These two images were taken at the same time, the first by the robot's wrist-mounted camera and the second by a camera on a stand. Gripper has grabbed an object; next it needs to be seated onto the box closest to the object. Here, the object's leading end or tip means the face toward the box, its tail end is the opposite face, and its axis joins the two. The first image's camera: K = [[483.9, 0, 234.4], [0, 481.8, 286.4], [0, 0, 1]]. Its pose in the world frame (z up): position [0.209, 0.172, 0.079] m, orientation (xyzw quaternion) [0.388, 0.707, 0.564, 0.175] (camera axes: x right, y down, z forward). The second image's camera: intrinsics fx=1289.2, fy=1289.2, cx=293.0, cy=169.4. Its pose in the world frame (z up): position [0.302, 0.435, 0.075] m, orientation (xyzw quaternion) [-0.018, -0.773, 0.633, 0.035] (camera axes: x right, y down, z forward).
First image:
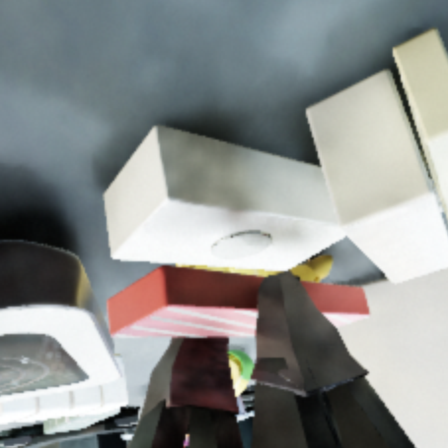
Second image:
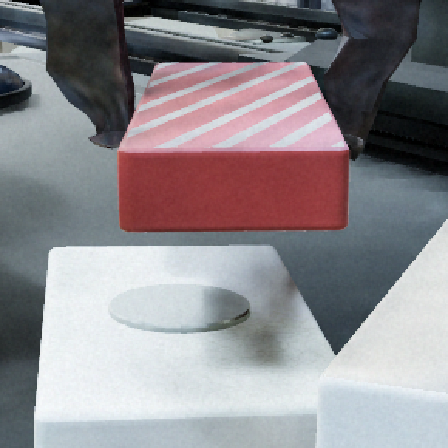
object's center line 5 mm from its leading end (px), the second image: [233, 127]
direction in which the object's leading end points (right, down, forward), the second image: [0.00, 0.98, 0.20]
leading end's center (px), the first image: [251, 292]
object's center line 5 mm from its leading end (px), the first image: [255, 310]
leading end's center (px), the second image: [233, 163]
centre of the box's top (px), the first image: [242, 247]
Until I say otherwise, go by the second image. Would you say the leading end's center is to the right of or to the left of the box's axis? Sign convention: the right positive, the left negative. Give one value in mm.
6.6
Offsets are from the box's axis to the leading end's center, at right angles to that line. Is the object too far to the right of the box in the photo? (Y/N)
Y
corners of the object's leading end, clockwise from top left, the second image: [156, 118], [308, 117], [350, 232], [118, 234]
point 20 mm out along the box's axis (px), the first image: [255, 309]
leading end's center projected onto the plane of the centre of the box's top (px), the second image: [230, 288]
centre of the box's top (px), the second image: [181, 303]
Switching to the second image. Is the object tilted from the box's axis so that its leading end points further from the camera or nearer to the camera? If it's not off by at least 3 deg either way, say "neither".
neither
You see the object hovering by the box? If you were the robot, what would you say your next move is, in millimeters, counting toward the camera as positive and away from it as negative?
+7.2 mm
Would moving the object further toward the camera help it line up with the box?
Yes
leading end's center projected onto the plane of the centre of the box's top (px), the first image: [239, 234]
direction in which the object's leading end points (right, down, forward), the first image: [-0.17, -0.94, 0.28]
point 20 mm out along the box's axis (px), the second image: [183, 155]
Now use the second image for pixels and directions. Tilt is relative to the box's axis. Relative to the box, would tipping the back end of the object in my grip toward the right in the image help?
Yes
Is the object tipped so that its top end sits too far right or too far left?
left
